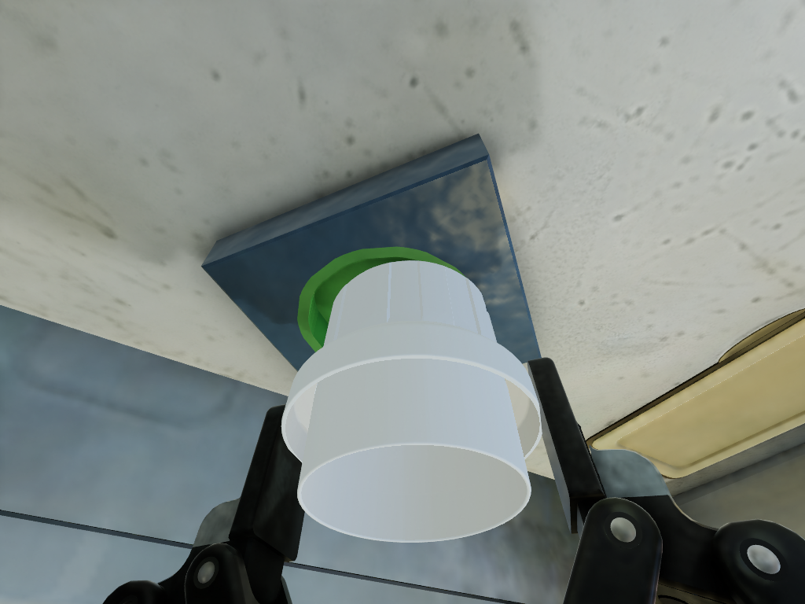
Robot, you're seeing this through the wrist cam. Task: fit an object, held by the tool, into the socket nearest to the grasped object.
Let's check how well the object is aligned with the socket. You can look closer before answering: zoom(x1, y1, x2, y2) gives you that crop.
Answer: zoom(140, 120, 590, 570)
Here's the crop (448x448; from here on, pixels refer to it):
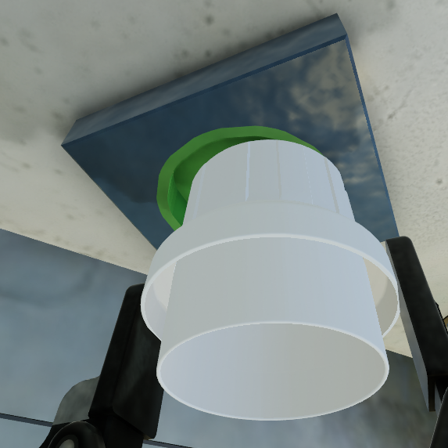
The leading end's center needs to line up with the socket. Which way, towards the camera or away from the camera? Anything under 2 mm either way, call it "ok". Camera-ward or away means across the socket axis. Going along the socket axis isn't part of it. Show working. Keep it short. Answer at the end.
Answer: Leading end at (267, 200), socket at (247, 201)
Gap along the axis ≈ 3.1 mm
Pushed straight in, it lands at (267, 195)
Its miss has a component of 6.2 px towards the camera
Scale that way ≈ 1.89 px/mm
Offset = 6.2 / 1.89 = 3.3 mm
Answer: away
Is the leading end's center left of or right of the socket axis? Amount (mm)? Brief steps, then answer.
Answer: Leading end at (267, 200), socket at (247, 201)
Gap along the axis ≈ 3.1 mm
Pushed straight in, it lands at (267, 195)
Its miss has a component of 19.8 px right
Scale that way ≈ 2.6 px/mm
Offset = 19.8 / 2.6 = 7.6 mm
Answer: 7.6 mm right
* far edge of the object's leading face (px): (267, 250)
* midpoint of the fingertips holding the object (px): (268, 257)
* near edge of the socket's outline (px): (245, 135)
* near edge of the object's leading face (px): (268, 137)
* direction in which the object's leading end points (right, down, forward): [-0.01, -0.66, 0.75]
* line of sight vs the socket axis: 44°
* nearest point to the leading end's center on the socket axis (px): (247, 207)
